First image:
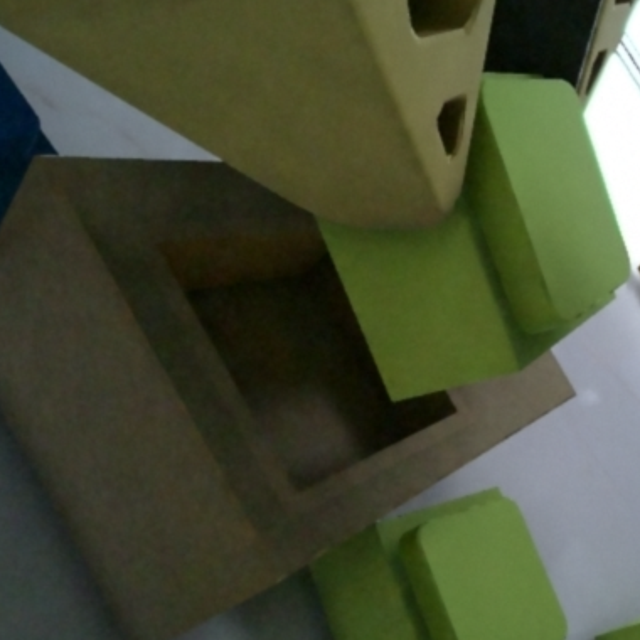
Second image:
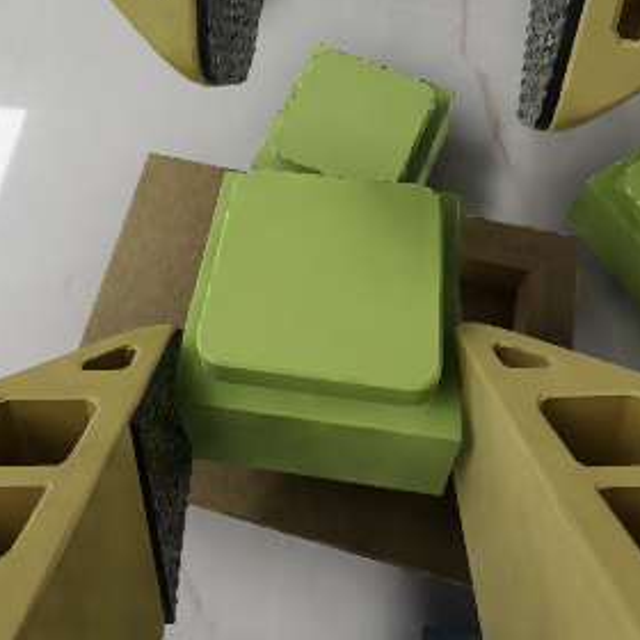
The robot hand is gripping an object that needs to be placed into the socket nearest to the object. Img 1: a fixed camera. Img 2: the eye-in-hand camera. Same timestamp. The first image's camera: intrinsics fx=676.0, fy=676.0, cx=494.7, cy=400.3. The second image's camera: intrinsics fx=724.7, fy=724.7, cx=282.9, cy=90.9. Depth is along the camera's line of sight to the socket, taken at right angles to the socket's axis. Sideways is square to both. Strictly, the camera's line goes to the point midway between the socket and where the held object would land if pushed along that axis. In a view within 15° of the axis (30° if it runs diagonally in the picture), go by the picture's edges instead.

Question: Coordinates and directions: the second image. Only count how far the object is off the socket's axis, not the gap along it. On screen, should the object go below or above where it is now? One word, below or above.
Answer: above
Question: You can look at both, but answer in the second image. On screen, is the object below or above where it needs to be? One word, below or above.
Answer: below
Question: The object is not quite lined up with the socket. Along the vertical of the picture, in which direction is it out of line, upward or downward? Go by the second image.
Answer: Downward
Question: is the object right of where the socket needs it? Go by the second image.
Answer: no
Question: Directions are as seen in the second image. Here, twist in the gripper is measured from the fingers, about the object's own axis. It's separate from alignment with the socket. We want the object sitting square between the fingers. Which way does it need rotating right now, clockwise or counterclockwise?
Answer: It needs rotating counterclockwise, by 8°.
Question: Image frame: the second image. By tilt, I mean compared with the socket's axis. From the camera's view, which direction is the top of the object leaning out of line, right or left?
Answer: Right
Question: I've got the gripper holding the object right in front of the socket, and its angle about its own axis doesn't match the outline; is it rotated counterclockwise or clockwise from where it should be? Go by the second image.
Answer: It's rotated 7° counterclockwise from where it should be.
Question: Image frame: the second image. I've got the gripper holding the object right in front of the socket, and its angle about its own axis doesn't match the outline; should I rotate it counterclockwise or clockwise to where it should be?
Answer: Rotate it 7° clockwise.
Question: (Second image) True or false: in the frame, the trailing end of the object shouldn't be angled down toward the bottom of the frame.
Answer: False
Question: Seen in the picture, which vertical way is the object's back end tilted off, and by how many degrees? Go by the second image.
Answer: Up, 16°
